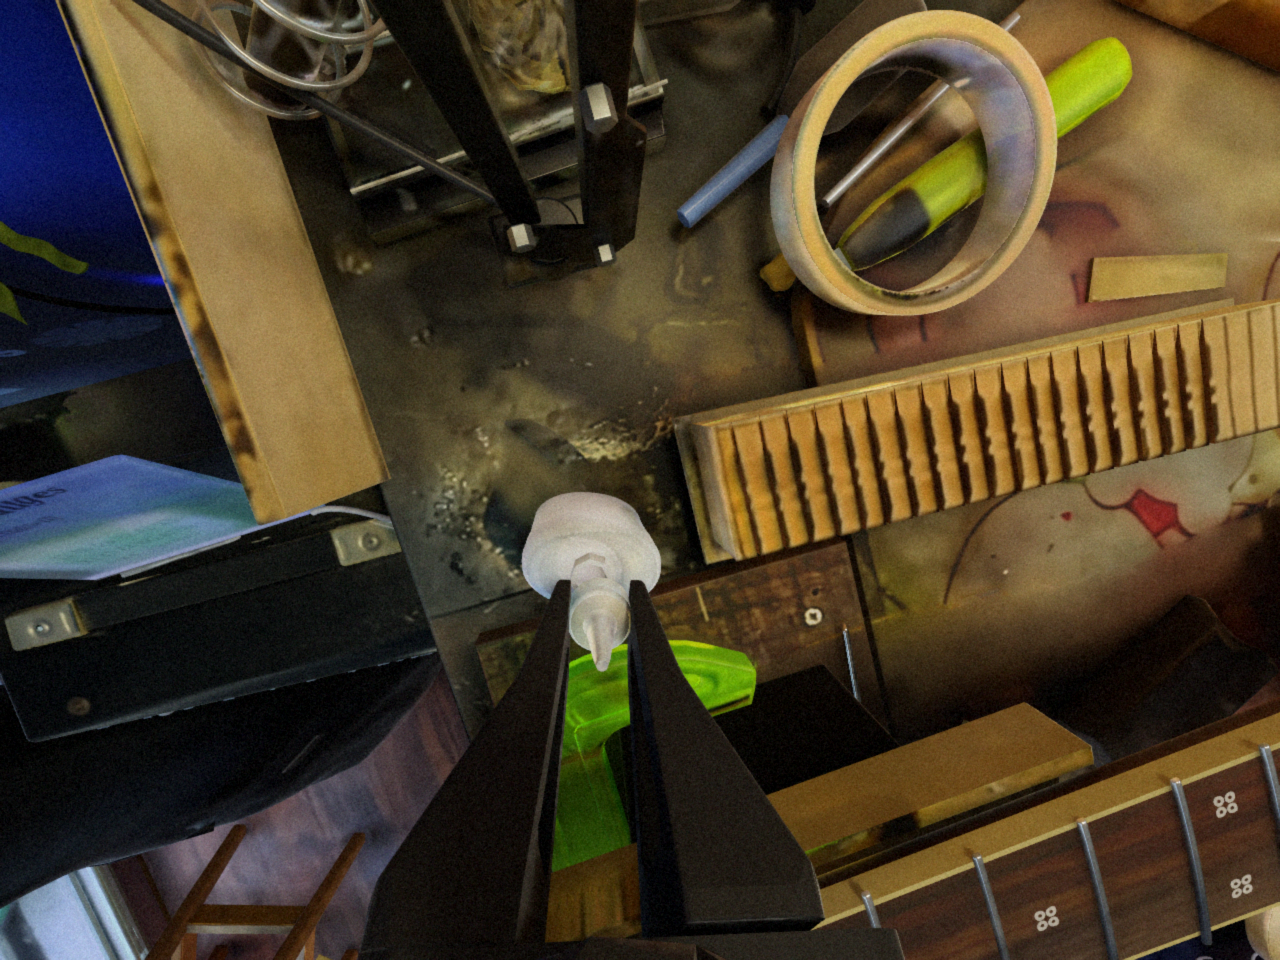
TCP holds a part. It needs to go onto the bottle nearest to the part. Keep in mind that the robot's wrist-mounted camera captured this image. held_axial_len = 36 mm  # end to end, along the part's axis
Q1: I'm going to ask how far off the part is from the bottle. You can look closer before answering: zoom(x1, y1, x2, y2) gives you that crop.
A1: zoom(530, 550, 690, 710)
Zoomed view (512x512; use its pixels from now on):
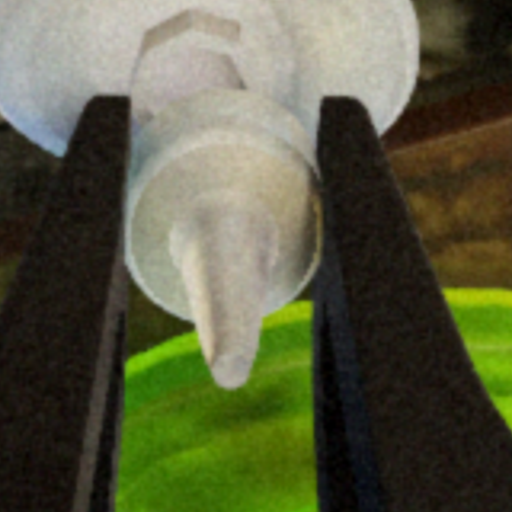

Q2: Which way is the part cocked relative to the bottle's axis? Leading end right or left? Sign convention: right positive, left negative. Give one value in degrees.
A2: 1

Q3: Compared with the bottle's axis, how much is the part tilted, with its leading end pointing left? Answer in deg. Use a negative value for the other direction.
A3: -1

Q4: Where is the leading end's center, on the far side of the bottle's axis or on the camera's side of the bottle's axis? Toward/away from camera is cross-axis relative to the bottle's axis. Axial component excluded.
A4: Far side

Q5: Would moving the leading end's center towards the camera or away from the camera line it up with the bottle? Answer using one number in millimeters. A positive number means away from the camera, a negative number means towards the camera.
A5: -3.0
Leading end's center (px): (222,183)
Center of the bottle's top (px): (196,95)
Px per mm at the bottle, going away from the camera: 10.6
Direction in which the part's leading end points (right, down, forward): [-0.09, -0.12, 0.99]
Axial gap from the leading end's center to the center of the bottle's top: 15.1 mm
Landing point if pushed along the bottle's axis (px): (217,125)
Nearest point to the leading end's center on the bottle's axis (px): (199,150)
